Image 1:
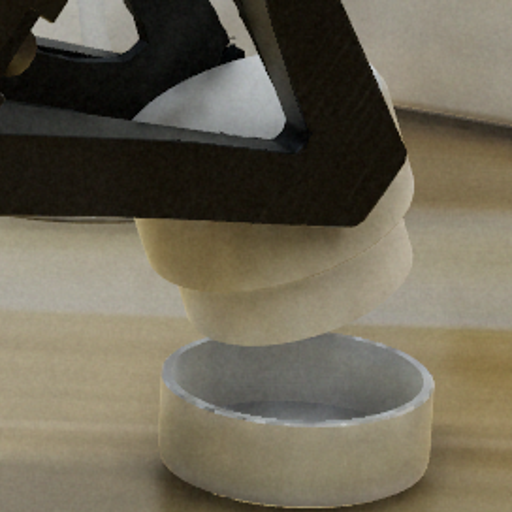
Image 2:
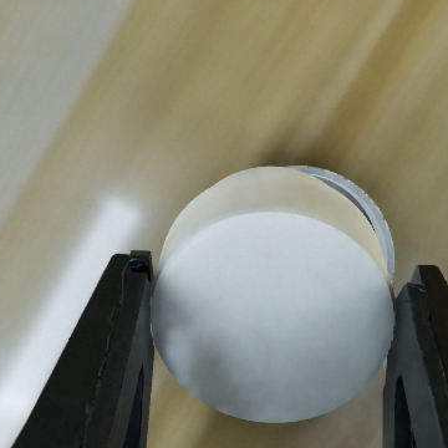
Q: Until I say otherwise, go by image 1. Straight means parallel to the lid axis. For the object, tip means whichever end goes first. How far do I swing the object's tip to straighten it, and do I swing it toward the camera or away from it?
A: 10°, toward the camera
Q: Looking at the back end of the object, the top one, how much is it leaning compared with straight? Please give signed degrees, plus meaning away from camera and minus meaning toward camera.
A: -10°
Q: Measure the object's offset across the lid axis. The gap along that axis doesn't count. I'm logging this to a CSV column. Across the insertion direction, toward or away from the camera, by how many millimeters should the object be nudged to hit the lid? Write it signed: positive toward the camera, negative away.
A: 5.9
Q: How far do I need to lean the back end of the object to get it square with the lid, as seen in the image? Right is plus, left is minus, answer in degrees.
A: 17°
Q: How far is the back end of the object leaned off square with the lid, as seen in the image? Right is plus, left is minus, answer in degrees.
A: -17°
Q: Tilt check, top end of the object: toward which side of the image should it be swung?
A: Right
